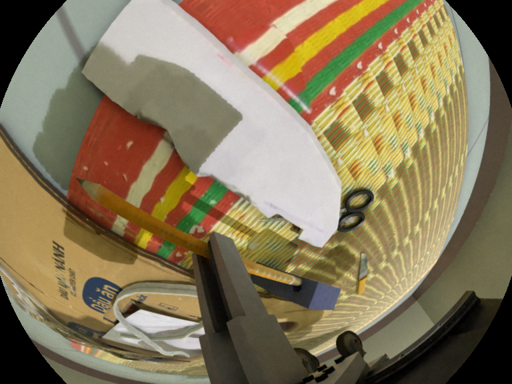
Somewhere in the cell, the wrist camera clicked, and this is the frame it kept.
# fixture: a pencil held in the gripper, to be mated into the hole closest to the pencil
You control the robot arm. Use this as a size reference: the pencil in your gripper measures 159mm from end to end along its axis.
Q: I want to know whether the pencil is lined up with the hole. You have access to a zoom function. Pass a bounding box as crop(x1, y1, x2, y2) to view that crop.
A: crop(230, 230, 330, 330)
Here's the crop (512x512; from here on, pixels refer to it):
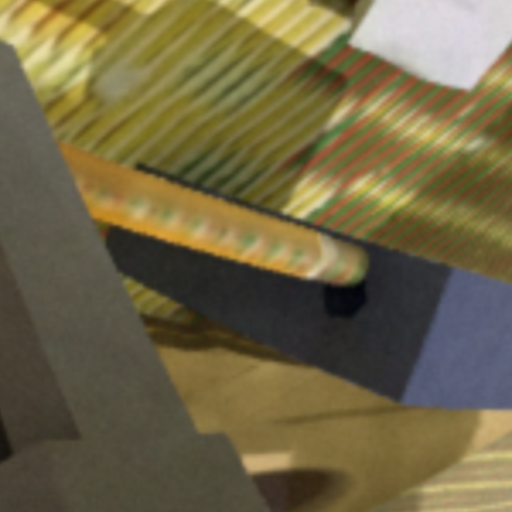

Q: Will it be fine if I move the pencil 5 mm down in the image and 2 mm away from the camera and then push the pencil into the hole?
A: Yes. It's already straight, so go ahead.

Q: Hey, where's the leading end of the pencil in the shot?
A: (353, 266)

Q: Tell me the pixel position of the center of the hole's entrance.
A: (344, 294)

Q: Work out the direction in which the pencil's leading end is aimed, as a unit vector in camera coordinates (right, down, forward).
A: [0.70, 0.49, 0.52]

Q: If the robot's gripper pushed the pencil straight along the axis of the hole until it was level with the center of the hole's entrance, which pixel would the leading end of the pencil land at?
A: (361, 269)

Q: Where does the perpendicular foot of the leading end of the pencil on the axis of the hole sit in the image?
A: (335, 292)
